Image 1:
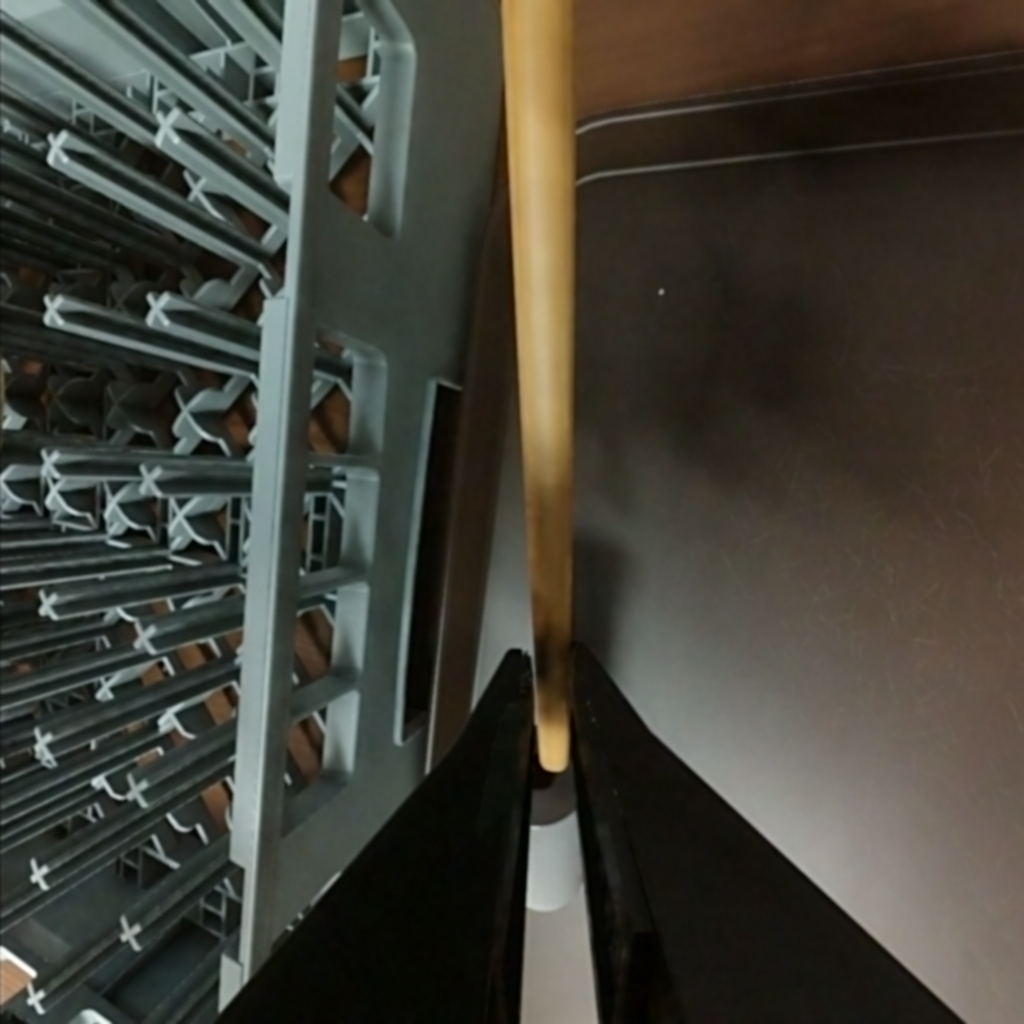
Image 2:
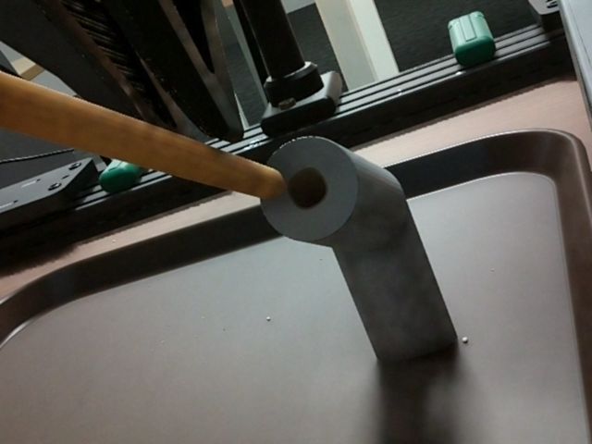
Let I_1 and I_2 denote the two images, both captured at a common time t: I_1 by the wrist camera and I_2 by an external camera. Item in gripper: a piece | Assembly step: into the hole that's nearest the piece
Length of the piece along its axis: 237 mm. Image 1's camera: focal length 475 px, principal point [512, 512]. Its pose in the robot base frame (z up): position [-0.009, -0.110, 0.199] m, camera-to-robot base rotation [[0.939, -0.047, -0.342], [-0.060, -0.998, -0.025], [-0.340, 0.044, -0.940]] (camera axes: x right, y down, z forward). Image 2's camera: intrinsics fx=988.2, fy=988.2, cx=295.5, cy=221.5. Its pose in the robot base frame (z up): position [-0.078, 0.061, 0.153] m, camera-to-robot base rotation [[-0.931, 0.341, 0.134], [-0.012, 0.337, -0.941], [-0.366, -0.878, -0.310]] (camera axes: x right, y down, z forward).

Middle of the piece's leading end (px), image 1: [554, 759]
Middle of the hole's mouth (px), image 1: [537, 771]
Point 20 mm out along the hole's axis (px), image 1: [533, 726]
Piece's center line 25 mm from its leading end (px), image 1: [553, 695]
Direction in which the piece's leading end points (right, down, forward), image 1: [0.06, 0.84, 0.54]
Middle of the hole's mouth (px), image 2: [307, 188]
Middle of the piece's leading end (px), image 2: [273, 185]
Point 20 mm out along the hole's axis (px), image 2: [280, 179]
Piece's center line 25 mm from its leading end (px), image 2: [232, 172]
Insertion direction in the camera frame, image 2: [0.34, 0.08, 0.94]
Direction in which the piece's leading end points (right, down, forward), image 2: [0.34, 0.08, 0.94]
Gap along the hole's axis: 10.6 mm
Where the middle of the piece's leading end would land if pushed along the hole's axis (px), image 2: [287, 190]
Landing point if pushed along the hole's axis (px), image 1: [555, 781]
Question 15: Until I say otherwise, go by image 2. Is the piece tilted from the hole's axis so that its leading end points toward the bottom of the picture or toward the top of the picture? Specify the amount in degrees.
0 deg
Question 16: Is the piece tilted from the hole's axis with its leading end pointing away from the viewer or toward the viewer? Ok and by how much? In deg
0 deg
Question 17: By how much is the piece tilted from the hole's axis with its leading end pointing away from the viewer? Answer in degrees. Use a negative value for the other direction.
0
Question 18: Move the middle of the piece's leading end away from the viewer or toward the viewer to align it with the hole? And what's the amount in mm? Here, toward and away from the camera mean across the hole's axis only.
5.0 mm toward
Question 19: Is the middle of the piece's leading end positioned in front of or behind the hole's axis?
Behind
